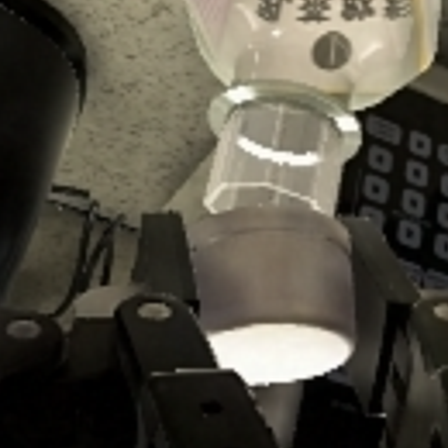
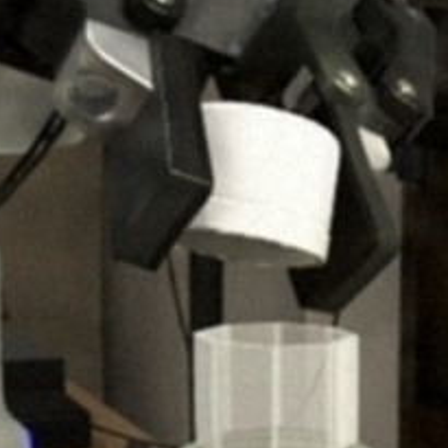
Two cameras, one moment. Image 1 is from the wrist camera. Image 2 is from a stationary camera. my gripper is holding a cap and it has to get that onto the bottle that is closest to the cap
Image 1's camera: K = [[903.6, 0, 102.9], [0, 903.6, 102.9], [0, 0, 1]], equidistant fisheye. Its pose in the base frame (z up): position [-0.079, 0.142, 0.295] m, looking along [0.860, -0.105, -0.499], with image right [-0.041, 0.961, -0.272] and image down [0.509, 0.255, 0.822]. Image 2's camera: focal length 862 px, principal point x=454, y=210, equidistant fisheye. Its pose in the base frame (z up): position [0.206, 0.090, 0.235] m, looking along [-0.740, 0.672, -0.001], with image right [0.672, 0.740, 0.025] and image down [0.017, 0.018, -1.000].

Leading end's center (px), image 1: x=263, y=244
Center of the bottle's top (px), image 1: x=266, y=214
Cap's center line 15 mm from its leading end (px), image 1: x=267, y=320
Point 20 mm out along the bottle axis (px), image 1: x=246, y=305
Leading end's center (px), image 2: x=234, y=251
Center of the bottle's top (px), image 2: x=275, y=334
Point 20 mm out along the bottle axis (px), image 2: x=277, y=209
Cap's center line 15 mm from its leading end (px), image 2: x=250, y=167
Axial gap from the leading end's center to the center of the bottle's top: 1.26 cm
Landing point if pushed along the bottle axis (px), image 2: x=233, y=324
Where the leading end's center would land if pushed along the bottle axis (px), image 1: x=276, y=185

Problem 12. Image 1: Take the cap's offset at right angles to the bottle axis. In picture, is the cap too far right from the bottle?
Yes

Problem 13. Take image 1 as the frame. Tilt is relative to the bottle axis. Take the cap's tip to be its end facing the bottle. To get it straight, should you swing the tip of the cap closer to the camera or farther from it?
closer

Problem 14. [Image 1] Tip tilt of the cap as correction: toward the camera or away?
As correction, the tip should be tilted 3° toward the camera.

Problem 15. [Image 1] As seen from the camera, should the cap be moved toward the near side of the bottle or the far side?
far

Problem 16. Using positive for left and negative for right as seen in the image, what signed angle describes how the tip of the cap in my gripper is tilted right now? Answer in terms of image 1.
14°

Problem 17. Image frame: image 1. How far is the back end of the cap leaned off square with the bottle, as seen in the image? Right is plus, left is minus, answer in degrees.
14°
